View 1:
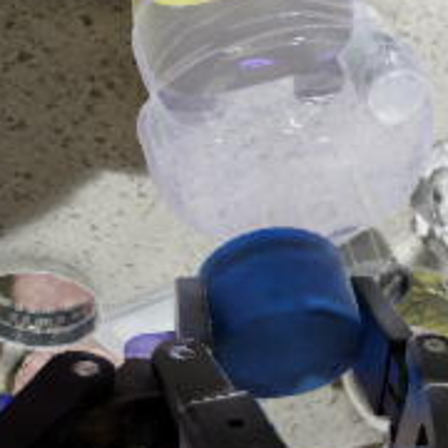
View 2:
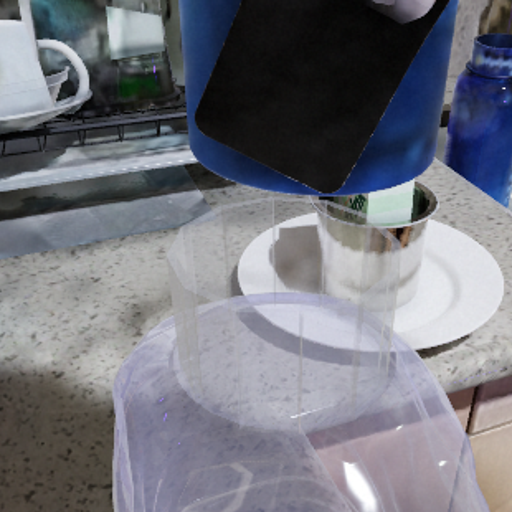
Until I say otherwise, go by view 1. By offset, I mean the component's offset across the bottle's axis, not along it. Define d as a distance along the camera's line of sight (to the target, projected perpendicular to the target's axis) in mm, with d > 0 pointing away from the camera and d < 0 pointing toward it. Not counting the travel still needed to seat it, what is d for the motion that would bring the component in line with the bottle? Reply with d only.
10.1
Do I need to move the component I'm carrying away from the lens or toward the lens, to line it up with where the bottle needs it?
I need to move it away from the lens.
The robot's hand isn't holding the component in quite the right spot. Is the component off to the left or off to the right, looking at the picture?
It's off to the left.
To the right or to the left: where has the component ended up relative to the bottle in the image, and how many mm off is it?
To the left, 19.7 mm
